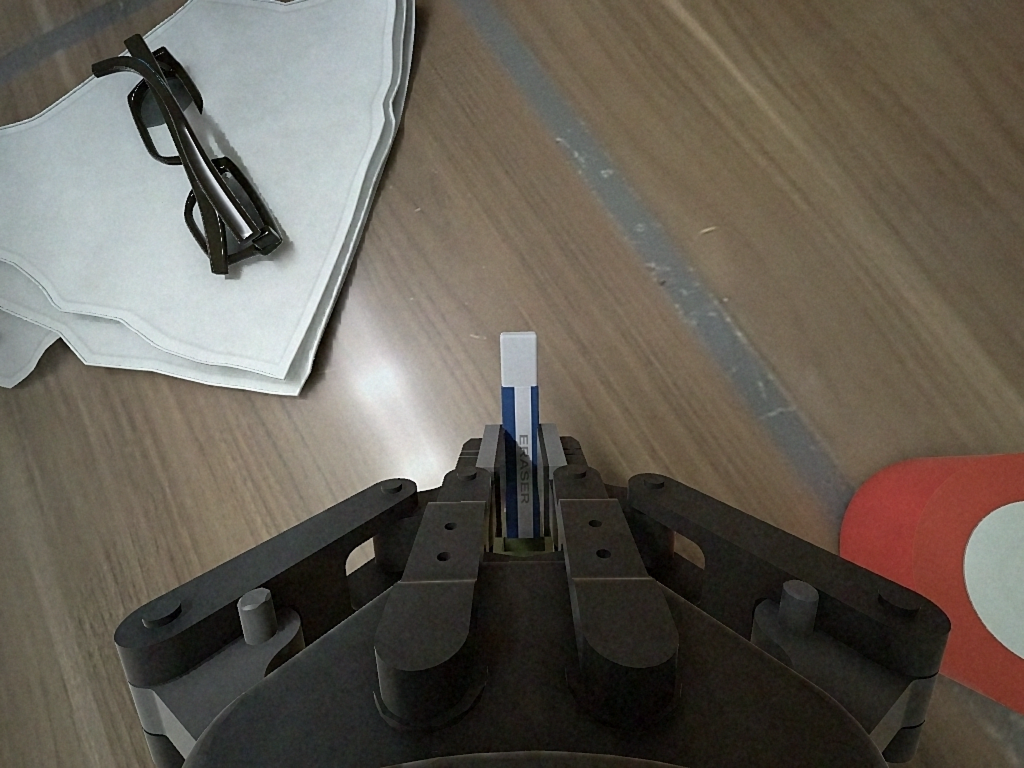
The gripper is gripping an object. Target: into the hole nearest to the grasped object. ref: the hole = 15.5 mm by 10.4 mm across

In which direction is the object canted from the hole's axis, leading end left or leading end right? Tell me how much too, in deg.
left, 1°
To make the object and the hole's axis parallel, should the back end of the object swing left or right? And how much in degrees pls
left, 1°
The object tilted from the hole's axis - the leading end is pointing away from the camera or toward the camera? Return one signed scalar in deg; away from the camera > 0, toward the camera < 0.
7
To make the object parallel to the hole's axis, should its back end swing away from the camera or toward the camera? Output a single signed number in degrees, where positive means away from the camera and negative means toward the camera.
7
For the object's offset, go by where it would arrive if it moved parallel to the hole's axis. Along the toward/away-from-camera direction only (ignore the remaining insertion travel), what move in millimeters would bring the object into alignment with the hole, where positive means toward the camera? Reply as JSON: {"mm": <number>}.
{"mm": 4.8}
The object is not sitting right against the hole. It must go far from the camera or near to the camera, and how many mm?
Near to the camera, by 4.8 mm.
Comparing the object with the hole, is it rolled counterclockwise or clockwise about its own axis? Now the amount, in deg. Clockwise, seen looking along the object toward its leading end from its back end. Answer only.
counterclockwise, 3°
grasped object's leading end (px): [523, 532]
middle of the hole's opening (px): [523, 543]
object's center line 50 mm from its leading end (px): [520, 405]
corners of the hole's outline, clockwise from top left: [503, 536], [544, 536], [545, 551], [501, 551]
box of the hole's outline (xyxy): [501, 536, 545, 551]
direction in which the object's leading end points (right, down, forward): [0.03, 0.96, 0.27]
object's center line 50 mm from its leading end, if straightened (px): [517, 401]
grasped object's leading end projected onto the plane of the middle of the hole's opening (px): [523, 537]
